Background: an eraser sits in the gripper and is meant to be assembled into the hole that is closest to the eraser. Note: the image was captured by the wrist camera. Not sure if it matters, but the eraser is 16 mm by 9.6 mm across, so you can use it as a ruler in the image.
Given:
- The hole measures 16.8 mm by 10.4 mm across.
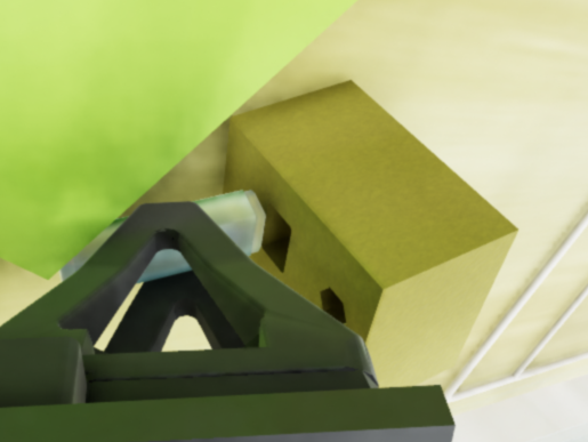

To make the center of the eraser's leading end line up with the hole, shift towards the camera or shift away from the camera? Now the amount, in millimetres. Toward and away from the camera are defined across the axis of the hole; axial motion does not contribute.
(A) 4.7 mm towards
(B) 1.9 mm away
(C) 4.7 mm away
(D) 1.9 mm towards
D

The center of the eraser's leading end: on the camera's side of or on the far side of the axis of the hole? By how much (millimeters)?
1.9 mm to the far side

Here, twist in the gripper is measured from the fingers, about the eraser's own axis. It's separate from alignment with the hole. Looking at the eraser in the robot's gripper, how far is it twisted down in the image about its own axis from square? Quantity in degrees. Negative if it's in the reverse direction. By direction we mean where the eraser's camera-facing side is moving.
14.1

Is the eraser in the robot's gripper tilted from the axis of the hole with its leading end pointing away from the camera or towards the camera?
towards

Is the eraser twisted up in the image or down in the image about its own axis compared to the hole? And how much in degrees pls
4.1° down
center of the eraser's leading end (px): [257, 220]
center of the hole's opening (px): [276, 238]
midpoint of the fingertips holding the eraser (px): [176, 236]
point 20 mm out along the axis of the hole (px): [206, 265]
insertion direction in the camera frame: [0.87, -0.30, 0.38]
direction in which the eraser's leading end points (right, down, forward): [0.95, -0.21, 0.24]
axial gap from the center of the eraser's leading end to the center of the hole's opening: 2.1 mm
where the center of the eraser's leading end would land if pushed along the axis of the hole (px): [264, 217]
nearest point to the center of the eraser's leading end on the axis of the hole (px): [269, 241]
